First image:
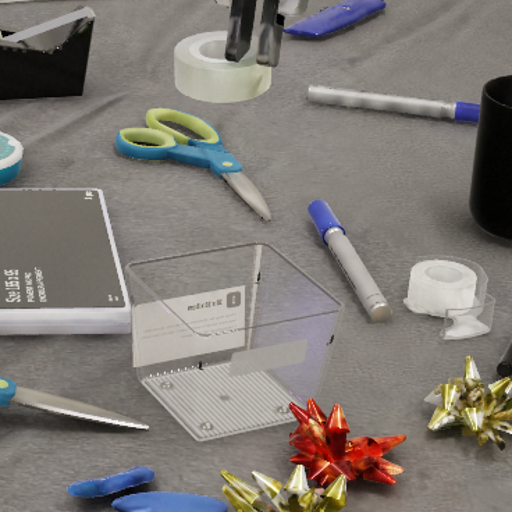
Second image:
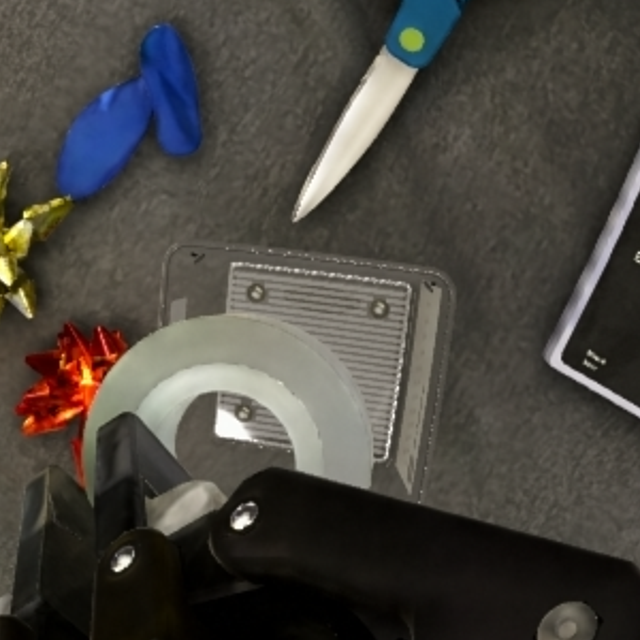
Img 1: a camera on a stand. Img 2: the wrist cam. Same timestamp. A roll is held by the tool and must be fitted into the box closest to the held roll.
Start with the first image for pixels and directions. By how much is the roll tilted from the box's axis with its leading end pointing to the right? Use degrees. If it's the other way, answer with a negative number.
4
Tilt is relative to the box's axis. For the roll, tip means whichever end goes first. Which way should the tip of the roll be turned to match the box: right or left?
Left
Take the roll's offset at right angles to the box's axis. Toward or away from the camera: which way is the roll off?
Toward the camera
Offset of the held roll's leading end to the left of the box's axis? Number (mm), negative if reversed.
15.1
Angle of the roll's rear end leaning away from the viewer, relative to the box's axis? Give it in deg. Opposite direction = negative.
-4
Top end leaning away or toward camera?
toward
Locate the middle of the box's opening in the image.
(233, 285)
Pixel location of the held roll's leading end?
(223, 82)
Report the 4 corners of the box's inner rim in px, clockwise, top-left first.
(124, 264), (264, 240), (345, 307), (199, 335)
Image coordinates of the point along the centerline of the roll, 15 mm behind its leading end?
(222, 57)
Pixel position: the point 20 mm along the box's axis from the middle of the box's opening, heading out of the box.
(236, 255)
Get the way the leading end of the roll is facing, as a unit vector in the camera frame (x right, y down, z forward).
[0.01, 0.85, 0.52]
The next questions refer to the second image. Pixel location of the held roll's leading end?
(239, 448)
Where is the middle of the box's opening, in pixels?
(293, 400)
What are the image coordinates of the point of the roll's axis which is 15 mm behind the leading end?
(226, 461)
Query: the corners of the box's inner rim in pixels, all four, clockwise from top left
(169, 244), (452, 277), (408, 553), (146, 509)
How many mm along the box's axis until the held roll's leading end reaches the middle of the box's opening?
128.4 mm
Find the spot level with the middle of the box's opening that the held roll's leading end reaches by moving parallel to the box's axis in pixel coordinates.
(298, 348)
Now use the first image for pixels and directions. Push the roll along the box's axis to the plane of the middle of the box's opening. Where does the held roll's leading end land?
(207, 291)
